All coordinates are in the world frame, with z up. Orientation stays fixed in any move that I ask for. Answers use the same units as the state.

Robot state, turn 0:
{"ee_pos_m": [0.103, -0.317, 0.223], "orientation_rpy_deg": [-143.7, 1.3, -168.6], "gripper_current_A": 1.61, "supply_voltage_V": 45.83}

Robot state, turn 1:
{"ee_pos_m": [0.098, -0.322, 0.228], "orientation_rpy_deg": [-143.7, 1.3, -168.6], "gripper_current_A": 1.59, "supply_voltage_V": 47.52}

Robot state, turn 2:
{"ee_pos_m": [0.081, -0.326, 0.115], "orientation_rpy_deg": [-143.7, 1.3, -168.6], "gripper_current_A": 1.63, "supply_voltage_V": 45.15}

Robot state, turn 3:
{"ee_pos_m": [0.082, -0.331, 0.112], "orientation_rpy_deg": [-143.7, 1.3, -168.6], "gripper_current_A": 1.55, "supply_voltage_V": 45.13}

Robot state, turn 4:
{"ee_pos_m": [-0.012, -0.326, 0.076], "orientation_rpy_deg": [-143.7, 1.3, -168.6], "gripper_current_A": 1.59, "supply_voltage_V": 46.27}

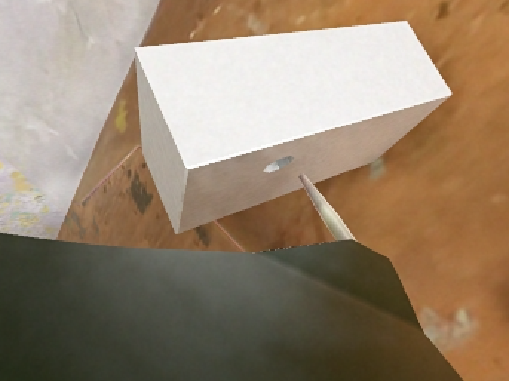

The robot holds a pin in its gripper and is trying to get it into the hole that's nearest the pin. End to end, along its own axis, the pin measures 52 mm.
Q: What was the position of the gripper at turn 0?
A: [0.103, -0.317, 0.223]
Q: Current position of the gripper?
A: [-0.012, -0.326, 0.076]
